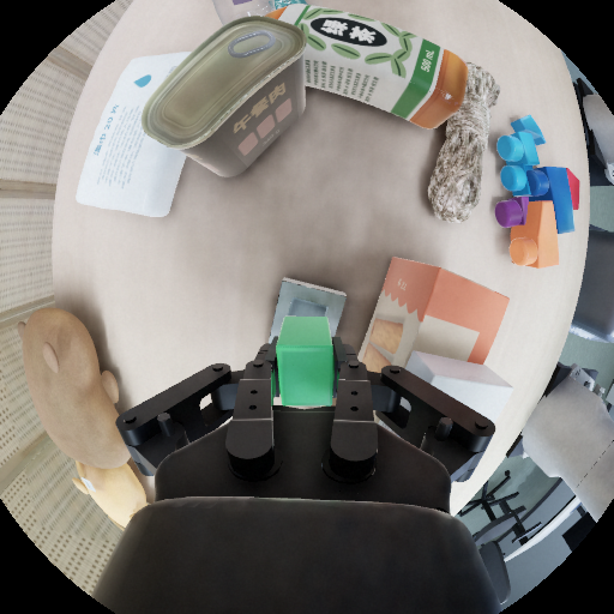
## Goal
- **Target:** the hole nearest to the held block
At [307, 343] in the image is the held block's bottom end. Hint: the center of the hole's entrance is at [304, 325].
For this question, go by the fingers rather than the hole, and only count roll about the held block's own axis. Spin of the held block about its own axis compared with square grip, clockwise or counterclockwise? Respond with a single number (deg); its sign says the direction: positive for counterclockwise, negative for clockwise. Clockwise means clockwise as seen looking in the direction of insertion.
2
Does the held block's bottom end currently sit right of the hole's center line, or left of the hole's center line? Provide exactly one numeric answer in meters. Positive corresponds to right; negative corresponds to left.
0.002
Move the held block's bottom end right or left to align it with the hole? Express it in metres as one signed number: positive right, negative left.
-0.002
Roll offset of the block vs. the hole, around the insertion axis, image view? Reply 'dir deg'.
ccw 15
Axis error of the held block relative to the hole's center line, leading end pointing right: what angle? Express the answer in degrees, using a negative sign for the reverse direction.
0
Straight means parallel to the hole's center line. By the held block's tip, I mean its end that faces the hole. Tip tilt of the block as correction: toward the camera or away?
As correction, the tip should be tilted 4° away from the camera.
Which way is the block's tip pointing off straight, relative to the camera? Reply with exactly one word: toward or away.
toward
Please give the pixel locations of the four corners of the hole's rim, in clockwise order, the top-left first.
[292, 296], [329, 306], [316, 352], [280, 344]
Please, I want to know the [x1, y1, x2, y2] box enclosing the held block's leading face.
[283, 314, 329, 368]
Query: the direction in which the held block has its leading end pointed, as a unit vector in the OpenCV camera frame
[0.01, -0.33, 0.94]
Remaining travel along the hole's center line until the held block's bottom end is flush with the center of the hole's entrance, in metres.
Unclear at this size: about 0.024 to 0.044 m. A closer look would settle it.
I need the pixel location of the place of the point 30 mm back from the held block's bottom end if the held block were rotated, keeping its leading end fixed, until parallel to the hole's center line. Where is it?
[306, 365]
